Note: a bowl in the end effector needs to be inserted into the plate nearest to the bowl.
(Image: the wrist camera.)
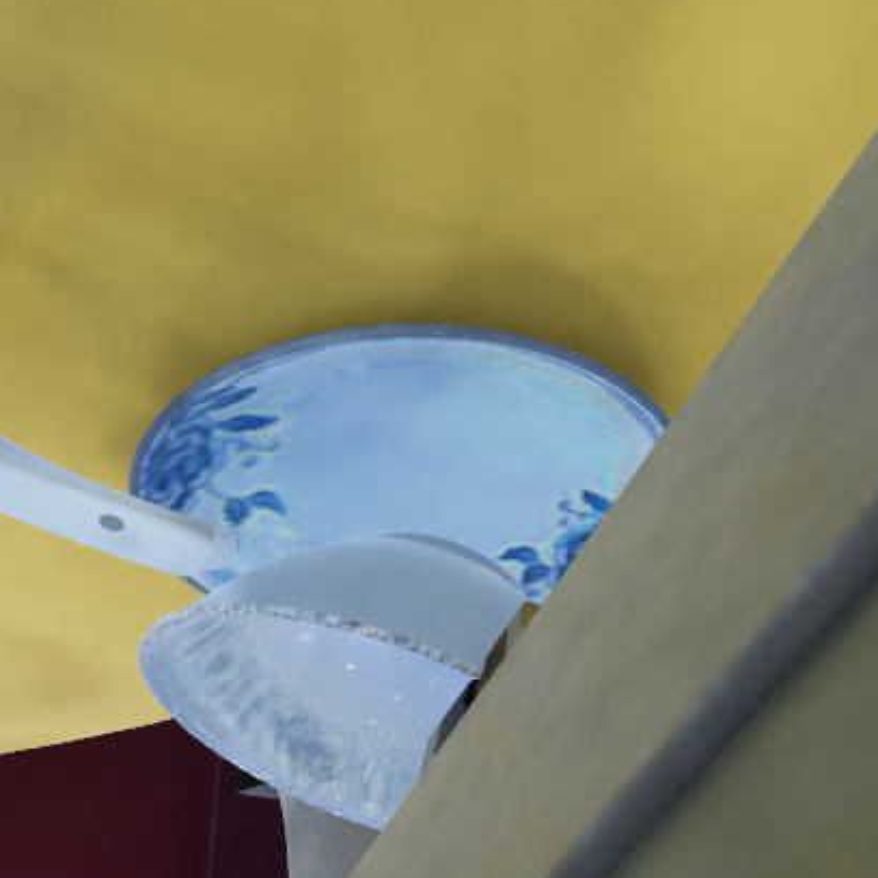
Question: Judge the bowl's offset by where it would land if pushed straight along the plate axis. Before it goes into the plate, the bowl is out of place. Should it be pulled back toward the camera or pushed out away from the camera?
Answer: Pushed out

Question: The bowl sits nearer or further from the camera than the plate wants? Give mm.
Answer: Nearer, 20.5 mm.

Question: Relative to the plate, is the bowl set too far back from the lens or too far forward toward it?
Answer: Too far forward toward the lens, 20.5 mm.

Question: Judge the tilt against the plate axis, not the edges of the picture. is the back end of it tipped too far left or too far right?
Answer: left

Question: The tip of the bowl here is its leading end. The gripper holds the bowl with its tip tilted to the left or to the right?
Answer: The tip is tilted to the right.

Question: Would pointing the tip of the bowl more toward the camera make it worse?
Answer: No

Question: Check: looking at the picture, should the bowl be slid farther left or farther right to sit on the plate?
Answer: Farther left
